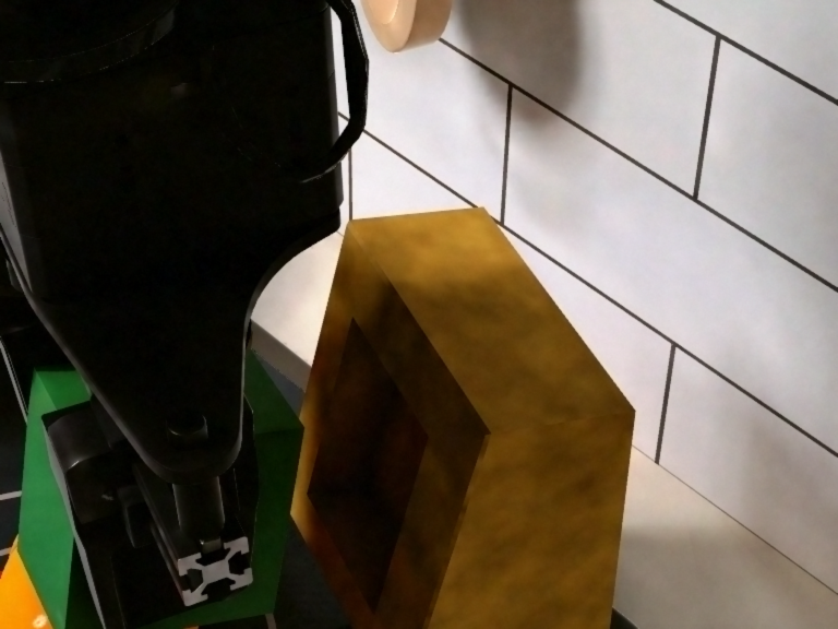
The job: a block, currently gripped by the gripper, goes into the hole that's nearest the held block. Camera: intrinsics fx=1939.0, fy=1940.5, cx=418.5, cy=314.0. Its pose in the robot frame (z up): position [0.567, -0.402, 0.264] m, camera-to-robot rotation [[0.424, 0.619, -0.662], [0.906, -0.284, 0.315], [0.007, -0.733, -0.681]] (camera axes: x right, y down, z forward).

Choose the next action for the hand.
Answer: Twist the block 8 deg clockwise, as seen from its tail end. Then guide it straight in.
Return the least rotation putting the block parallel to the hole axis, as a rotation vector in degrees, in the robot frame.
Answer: [0, 0, 1]
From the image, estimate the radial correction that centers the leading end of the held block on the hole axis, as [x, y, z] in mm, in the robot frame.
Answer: [1.8, 0.0, -0.1]
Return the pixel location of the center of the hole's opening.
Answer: (363, 467)
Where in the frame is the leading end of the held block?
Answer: (259, 476)
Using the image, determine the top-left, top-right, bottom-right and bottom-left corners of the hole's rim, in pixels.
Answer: (352, 316), (428, 436), (374, 616), (306, 494)
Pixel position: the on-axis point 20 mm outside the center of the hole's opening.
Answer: (256, 485)
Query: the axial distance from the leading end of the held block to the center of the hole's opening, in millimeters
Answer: 18.8 mm
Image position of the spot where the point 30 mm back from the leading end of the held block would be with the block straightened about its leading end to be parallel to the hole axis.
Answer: (87, 504)
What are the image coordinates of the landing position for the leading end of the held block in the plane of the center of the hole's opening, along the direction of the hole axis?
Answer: (359, 460)
